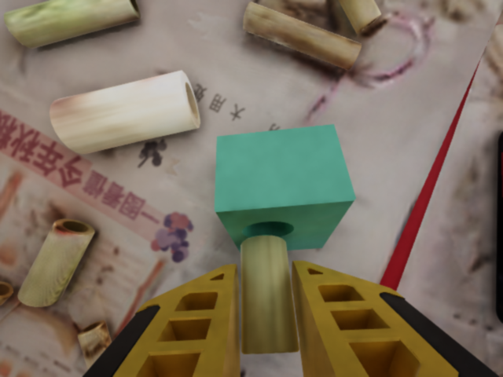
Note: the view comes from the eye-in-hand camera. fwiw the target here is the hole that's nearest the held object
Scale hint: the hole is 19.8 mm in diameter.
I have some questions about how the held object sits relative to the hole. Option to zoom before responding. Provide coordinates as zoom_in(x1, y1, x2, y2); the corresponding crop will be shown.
zoom_in(150, 147, 380, 377)
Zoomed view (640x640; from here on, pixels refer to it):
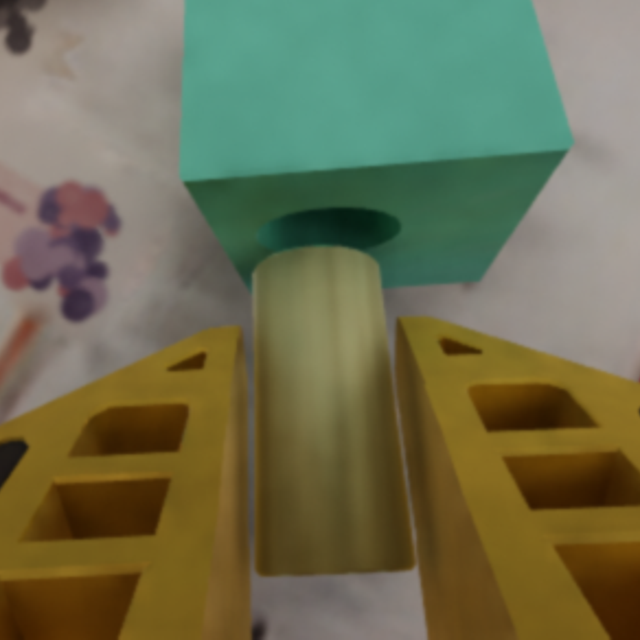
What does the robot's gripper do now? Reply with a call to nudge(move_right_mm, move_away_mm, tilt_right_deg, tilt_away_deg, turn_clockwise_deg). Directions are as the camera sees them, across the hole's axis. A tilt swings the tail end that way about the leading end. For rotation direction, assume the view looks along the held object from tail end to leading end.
nudge(2.2, -11.1, 0, 6, 0)
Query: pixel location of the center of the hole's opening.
(328, 233)
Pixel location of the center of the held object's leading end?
(315, 269)
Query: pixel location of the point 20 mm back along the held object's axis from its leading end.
(325, 412)
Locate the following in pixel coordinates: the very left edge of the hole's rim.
(255, 238)
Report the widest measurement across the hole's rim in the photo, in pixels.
147
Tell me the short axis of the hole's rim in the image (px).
46
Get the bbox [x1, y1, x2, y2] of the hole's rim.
[255, 207, 401, 255]
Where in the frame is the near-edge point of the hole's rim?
(327, 207)
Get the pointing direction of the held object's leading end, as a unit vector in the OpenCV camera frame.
[-0.03, -0.82, 0.57]
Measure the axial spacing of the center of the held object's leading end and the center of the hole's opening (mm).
1.8
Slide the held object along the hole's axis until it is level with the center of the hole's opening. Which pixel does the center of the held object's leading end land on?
(314, 257)
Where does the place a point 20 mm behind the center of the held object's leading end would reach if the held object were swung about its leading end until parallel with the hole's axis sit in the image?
(326, 414)
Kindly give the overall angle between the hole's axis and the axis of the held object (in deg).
6
